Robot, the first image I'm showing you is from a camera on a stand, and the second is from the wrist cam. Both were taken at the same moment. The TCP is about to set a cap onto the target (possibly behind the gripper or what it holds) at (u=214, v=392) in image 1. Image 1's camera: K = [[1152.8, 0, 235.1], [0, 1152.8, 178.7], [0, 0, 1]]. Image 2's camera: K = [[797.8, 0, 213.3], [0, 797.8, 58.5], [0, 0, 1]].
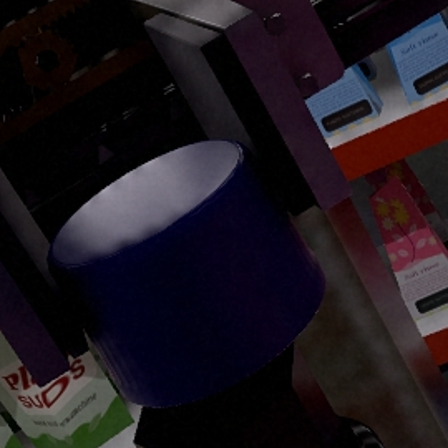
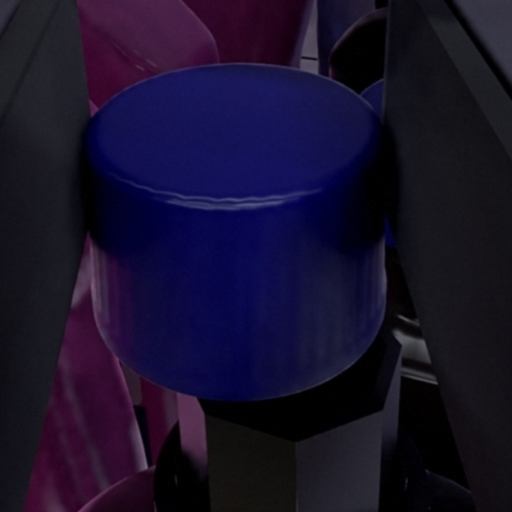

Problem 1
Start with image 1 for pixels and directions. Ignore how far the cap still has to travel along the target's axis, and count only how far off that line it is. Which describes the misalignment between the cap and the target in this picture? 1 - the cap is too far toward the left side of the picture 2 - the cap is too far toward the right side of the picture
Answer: 2
